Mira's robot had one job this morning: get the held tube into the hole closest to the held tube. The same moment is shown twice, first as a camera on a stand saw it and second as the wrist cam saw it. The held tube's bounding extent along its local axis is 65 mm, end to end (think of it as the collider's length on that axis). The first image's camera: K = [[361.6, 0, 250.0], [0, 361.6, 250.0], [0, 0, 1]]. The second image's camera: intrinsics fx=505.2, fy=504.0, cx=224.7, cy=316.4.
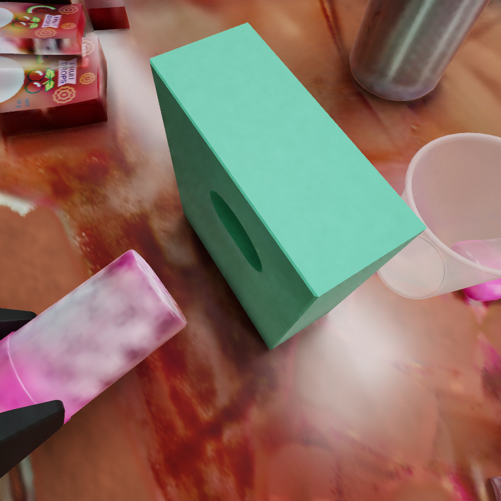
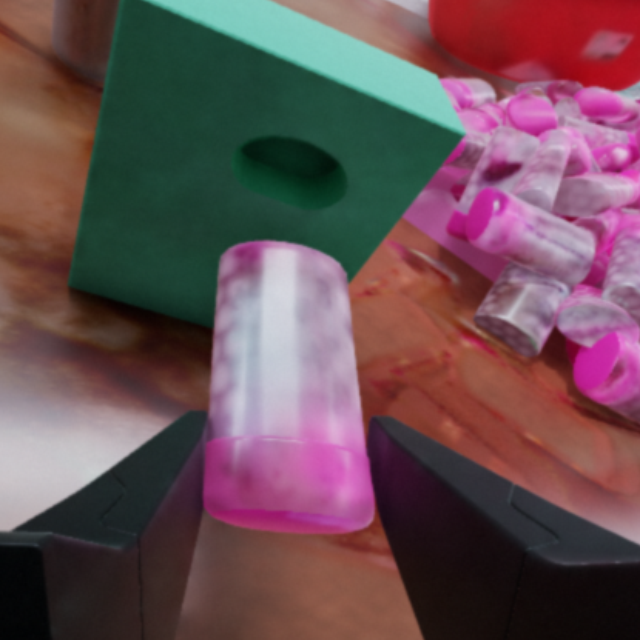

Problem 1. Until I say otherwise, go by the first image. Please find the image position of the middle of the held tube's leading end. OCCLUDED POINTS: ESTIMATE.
(158, 284)

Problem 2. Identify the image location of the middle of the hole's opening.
(235, 229)

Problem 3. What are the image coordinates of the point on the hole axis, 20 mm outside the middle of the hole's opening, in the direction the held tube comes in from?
(185, 255)

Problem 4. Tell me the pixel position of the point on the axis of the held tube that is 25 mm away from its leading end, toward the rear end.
(100, 328)

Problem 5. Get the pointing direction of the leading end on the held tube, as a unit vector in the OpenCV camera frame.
[0.79, -0.61, 0.11]

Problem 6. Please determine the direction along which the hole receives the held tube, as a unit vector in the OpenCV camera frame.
[0.84, -0.47, 0.25]

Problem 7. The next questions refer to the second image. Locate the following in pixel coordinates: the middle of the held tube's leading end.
(286, 265)

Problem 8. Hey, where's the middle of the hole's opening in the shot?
(291, 172)

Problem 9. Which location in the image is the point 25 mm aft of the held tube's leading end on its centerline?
(288, 349)

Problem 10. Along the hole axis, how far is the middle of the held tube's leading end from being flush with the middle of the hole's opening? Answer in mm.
32.7 mm

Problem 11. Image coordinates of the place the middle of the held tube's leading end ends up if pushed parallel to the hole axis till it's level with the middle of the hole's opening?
(285, 195)

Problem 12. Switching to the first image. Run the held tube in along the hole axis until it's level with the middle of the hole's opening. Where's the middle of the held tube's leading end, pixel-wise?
(236, 241)

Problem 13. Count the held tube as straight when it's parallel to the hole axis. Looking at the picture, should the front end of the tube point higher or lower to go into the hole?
lower

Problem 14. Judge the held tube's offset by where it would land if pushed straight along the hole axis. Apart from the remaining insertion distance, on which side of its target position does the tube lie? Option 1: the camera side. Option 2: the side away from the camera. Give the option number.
2

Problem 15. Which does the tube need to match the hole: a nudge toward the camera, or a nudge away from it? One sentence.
It needs a nudge toward the camera.

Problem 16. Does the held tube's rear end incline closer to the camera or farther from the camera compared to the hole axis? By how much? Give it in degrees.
8 deg farther

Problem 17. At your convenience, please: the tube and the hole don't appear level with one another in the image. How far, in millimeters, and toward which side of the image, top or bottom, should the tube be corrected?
Toward the top, 4.3 mm

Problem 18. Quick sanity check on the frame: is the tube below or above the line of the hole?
Below
